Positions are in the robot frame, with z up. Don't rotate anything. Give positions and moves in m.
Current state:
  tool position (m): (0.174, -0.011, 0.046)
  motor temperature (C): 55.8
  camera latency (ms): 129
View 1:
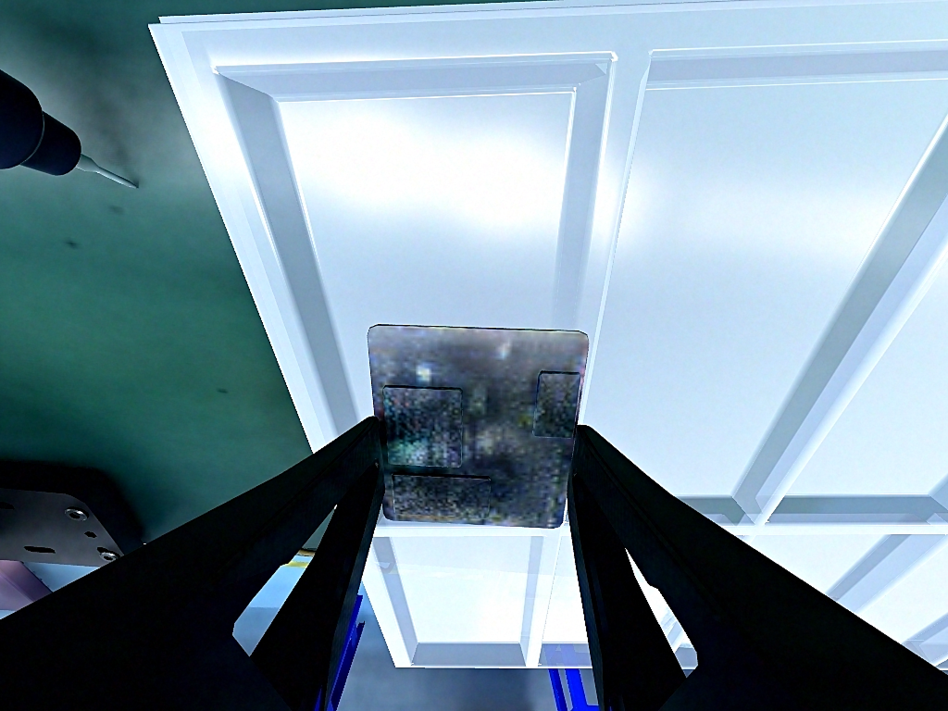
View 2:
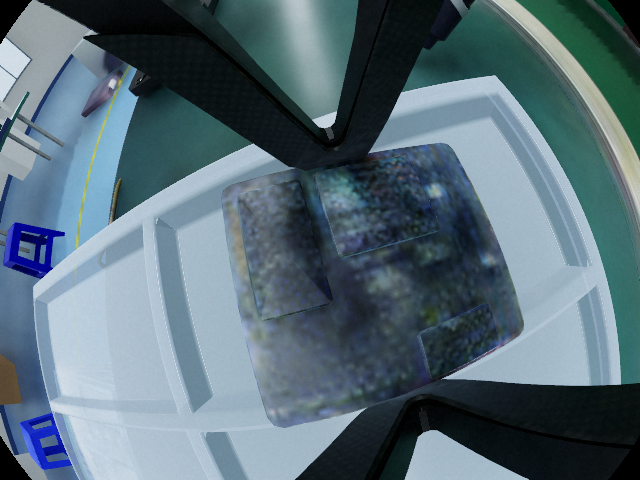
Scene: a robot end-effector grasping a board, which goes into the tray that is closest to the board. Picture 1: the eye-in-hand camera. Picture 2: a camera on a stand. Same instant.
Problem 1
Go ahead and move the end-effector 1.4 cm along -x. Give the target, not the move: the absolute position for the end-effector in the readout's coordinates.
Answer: (0.160, -0.011, 0.046)
